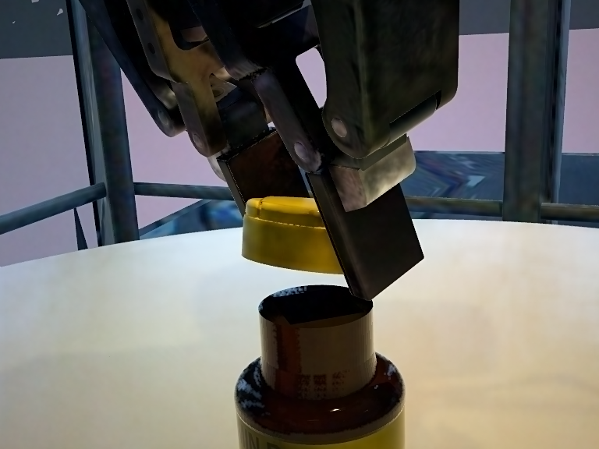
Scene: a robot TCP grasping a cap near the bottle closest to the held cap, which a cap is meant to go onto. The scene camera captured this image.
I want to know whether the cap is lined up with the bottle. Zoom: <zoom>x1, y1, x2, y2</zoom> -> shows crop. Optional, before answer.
<zoom>200, 180, 420, 400</zoom>
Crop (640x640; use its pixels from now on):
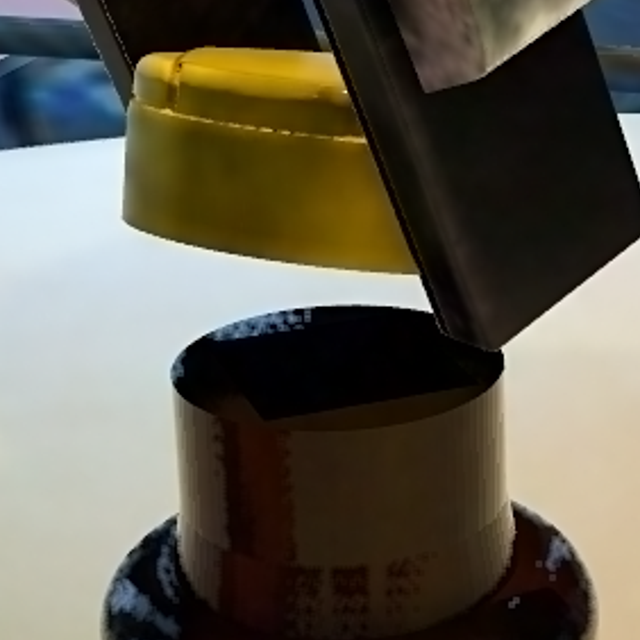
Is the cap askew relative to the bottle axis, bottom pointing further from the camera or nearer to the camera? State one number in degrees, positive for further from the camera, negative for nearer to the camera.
-10
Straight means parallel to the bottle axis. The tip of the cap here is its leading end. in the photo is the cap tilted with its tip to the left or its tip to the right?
left
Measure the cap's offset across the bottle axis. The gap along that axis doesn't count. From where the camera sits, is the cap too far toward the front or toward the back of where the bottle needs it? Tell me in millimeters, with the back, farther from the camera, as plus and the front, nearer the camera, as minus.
+3.4 mm
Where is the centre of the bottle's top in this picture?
(337, 363)
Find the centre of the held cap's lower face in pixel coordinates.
(324, 236)
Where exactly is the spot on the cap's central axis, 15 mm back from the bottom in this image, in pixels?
(342, 82)
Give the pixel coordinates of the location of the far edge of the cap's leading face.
(318, 210)
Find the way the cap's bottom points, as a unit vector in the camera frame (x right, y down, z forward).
[-0.11, 0.99, 0.08]
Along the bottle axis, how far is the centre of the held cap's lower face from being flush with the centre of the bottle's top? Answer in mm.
11.8 mm
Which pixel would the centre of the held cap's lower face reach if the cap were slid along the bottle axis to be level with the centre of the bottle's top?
(330, 350)
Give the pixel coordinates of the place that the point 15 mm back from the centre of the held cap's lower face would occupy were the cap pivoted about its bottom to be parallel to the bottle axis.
(317, 86)
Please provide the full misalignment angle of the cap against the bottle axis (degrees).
14 degrees
